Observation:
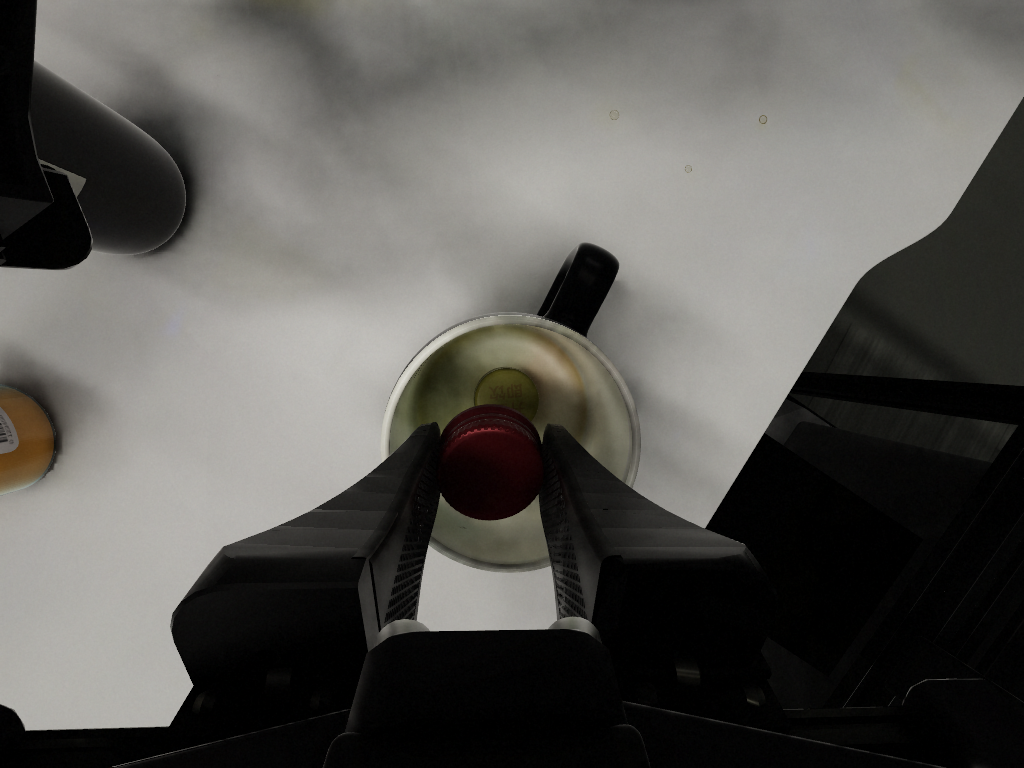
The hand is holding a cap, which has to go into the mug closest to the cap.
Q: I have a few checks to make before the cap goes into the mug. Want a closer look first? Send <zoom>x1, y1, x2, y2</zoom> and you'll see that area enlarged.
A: <zoom>270, 218, 820, 768</zoom>
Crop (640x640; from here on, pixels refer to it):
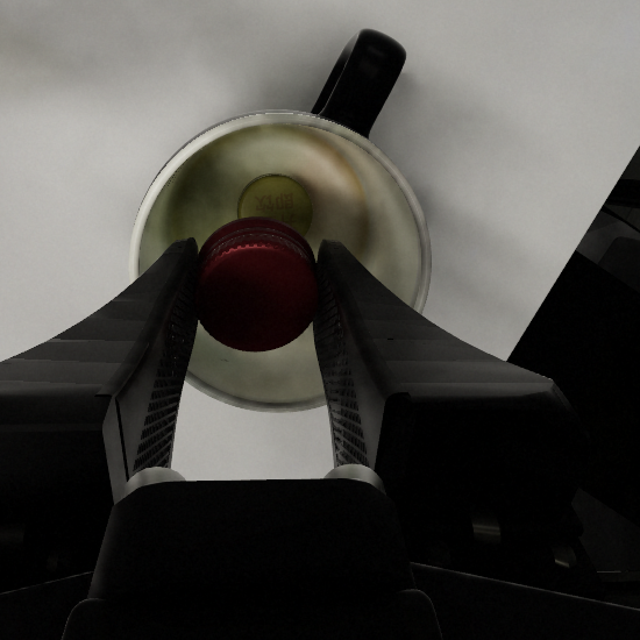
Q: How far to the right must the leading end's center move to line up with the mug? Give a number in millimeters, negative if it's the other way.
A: 7.1
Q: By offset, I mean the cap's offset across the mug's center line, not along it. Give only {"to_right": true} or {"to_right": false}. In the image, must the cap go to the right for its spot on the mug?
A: {"to_right": true}
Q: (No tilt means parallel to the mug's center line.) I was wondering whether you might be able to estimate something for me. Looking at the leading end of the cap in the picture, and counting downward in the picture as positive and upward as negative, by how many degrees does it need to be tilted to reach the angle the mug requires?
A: +13.9°
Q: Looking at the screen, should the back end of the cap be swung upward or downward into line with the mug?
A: upward
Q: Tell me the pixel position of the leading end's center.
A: (256, 272)
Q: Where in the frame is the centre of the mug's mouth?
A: (283, 267)
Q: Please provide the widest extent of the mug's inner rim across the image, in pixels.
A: 287
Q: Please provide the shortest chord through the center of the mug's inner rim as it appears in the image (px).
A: 280
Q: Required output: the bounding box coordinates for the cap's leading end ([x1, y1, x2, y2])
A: [195, 216, 315, 324]
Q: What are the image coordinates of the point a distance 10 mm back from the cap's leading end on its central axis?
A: (256, 293)
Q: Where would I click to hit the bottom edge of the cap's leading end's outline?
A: (256, 324)
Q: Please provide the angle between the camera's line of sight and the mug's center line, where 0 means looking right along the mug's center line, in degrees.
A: 13.9
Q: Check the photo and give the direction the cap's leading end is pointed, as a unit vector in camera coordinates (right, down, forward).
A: [-0.06, -0.32, 0.95]
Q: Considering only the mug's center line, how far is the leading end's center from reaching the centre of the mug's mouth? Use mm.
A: Can't tell exactly when looking along the axis: probably 0 to 8 mm. A side view would settle it.
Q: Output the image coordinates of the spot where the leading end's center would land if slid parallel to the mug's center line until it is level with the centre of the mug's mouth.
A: (256, 267)
